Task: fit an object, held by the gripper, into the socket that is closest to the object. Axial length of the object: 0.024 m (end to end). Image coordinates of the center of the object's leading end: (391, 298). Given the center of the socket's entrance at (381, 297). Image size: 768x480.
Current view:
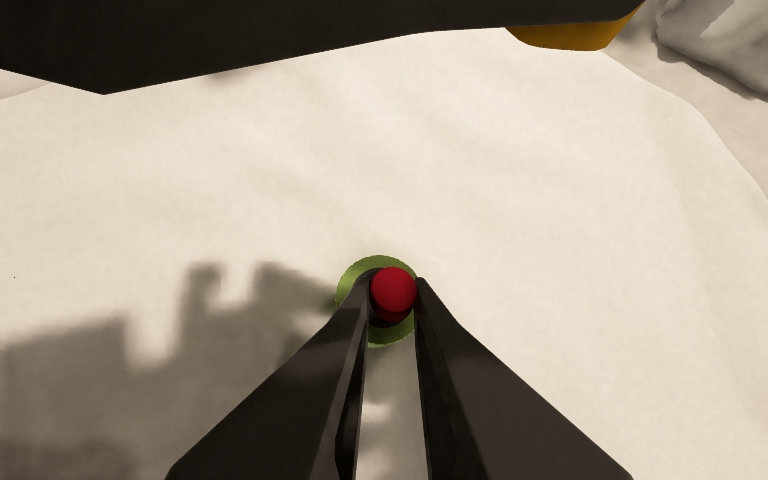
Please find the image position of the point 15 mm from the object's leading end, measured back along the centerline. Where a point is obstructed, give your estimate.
(396, 293)
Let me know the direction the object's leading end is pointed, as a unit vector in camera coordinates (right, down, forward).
[-0.08, 0.30, 0.95]
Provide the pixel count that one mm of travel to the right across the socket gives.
2.5
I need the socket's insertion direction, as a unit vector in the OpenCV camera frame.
[-0.12, 0.37, 0.92]
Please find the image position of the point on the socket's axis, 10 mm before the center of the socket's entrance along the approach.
(384, 292)
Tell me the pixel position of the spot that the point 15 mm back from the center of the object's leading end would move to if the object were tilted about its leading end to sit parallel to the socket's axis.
(397, 290)
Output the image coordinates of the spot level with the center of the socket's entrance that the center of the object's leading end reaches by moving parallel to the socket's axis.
(390, 300)
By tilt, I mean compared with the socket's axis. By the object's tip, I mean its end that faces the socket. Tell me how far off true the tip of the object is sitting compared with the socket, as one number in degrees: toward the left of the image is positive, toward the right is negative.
-2°
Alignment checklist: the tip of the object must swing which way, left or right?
left
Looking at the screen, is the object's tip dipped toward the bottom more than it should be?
No
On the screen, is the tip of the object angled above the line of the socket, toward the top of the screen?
Yes
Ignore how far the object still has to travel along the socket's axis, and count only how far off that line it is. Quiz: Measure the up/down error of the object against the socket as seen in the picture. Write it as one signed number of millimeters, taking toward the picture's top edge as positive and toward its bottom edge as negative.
-1.1 mm
